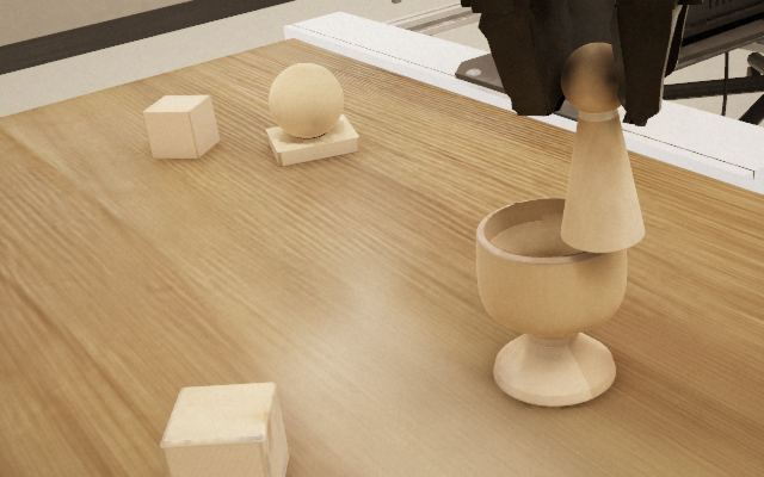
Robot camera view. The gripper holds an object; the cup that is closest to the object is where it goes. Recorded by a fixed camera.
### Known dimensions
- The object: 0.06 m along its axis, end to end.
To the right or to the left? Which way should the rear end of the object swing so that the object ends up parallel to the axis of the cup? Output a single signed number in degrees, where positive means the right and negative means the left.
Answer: 1.0
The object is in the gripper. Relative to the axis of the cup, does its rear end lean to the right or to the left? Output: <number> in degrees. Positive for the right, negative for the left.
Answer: -1.0
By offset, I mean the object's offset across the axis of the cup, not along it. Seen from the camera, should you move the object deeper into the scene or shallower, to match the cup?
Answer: Deeper
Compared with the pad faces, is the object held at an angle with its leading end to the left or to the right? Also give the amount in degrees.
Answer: 1.2 deg left
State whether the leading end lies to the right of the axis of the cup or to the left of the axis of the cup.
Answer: Right
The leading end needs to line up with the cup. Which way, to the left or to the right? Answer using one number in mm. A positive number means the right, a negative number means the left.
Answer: -16.2
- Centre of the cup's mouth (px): (549, 227)
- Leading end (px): (602, 232)
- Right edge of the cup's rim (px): (617, 225)
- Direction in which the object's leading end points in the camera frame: [0.13, 0.87, 0.47]
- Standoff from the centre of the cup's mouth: 5.2 mm
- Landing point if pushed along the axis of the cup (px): (602, 248)
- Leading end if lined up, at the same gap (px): (549, 212)
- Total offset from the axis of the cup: 22.4 mm
